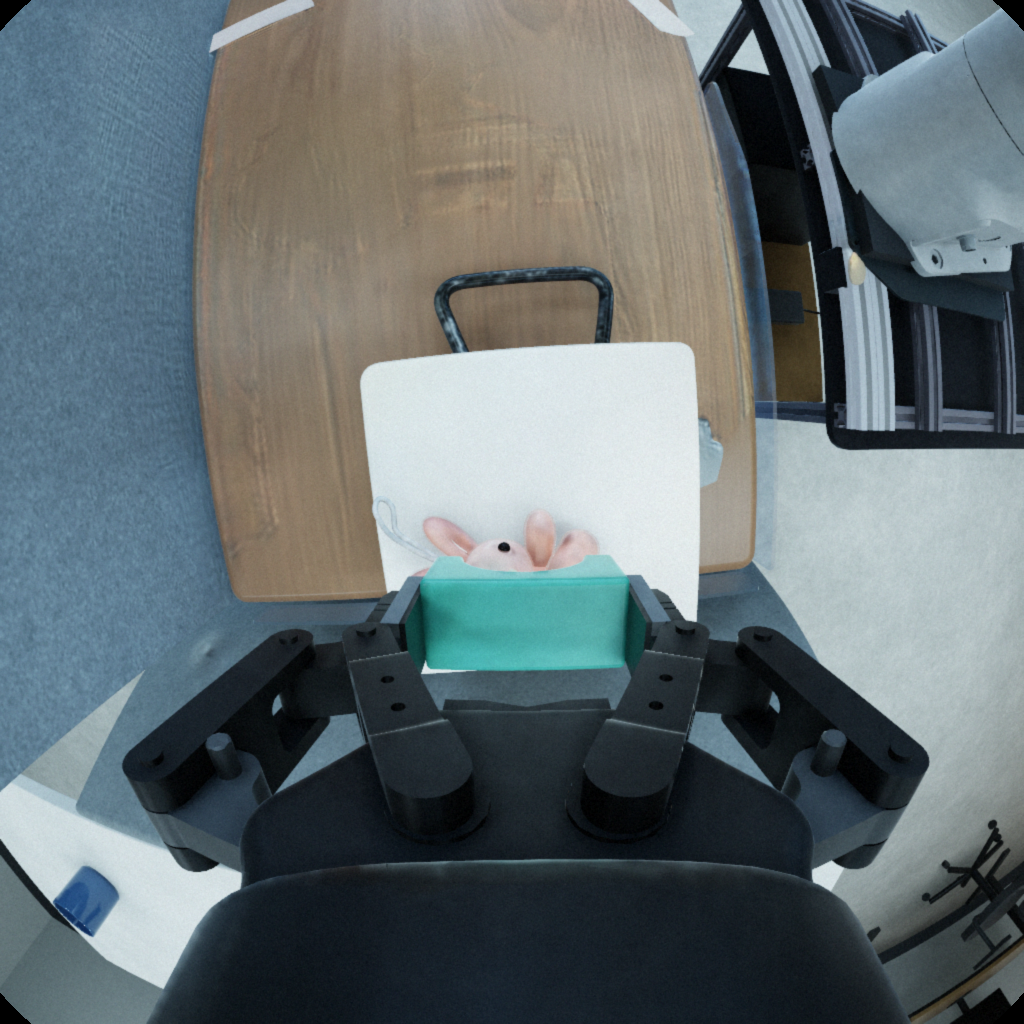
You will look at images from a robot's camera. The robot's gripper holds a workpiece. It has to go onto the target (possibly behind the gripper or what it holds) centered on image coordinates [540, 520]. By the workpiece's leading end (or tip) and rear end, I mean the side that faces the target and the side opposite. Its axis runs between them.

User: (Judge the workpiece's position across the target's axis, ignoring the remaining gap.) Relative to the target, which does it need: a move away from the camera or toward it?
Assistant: toward
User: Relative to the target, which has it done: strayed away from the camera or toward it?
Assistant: away
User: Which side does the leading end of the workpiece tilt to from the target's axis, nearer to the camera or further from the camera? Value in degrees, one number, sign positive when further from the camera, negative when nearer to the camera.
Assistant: 3
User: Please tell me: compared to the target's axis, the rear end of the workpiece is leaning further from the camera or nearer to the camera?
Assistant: nearer
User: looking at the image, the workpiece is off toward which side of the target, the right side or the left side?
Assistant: the left side
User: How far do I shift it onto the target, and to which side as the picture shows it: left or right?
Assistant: 8.8 mm to the right
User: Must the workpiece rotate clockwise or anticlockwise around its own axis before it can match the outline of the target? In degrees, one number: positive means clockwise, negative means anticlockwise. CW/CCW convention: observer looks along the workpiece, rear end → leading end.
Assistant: -4
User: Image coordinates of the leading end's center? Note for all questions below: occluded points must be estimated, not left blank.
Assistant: x=524, y=595
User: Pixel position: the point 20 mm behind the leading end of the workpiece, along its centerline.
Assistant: x=525, y=616
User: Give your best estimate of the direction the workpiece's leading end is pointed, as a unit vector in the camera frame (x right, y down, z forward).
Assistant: [0.01, -0.15, 0.99]
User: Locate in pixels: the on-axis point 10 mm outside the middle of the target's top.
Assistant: x=541, y=525
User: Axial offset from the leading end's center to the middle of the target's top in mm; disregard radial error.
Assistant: Unclear from nearly end-on: probably 37 to 60 mm. A look from the side would help.
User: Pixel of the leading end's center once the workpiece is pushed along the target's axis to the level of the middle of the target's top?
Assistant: x=523, y=551
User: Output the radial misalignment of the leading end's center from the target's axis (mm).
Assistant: 16.4
